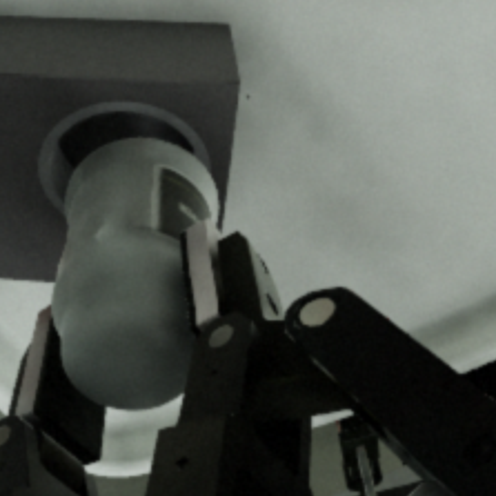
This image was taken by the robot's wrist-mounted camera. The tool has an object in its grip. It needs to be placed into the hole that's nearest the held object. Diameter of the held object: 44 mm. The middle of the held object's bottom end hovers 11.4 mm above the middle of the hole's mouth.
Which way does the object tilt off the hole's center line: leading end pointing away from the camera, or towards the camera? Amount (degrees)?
away, 12°

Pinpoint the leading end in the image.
(141, 205)

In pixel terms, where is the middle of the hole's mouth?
(124, 173)

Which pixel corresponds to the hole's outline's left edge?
(49, 169)

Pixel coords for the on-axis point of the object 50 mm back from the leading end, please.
(134, 310)

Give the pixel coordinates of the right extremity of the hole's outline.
(199, 177)

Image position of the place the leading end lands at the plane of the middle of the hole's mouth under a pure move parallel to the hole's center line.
(142, 180)

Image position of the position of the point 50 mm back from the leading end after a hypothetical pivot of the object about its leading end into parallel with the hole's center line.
(137, 342)
